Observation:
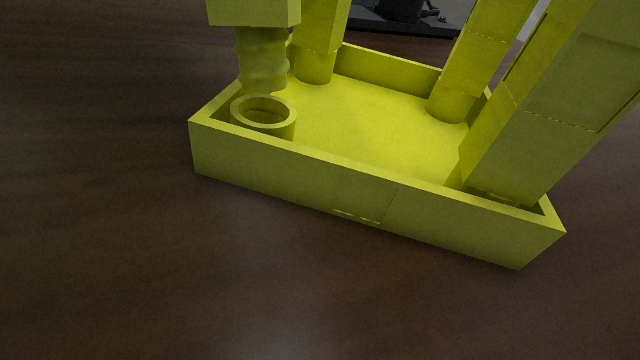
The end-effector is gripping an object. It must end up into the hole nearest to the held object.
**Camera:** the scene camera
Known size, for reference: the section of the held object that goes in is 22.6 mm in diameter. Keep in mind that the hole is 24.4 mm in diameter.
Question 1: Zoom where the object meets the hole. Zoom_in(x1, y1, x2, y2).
zoom_in(170, 0, 370, 200)
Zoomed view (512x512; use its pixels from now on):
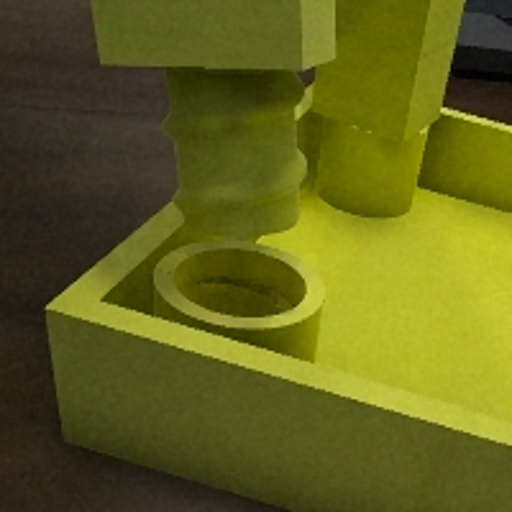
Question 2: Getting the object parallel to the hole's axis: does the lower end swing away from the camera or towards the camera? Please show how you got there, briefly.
If it were straight, the object would be seen about 64° from end-on
It's seen about 76° from end-on
Its top leans 76 - 64 = 12° away from the camera, so its lower end points towards the camera
Final answer: away
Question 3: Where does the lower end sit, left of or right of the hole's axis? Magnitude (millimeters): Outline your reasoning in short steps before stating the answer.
Lower end at (242, 222), hole at (241, 281)
Gap along the axis ≈ 12.1 mm
Pushed straight in, it lands at (238, 282)
Its miss has a component of 2.8 px left
Scale that way ≈ 5.39 px/mm
Offset = 2.8 / 5.39 = 0.5 mm
Final answer: left, 0.5 mm
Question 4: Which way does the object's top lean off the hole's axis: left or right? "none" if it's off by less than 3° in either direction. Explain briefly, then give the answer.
Lower end at (242, 222)
30 mm back along its center line: (226, 27)
If it were straight, that would be at (253, 36)
The difference has a component of 28.0 px left
At about 6.7 px/mm, that's 28.0 / 6.7 = 4.2 mm
Its top leans asin(4.2 / 30) = 8° that way, so its lower end points right
Final answer: left
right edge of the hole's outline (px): (307, 288)
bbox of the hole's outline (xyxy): [174, 248, 306, 316]
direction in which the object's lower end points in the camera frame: [-0.02, 0.85, 0.52]
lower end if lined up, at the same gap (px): (245, 221)
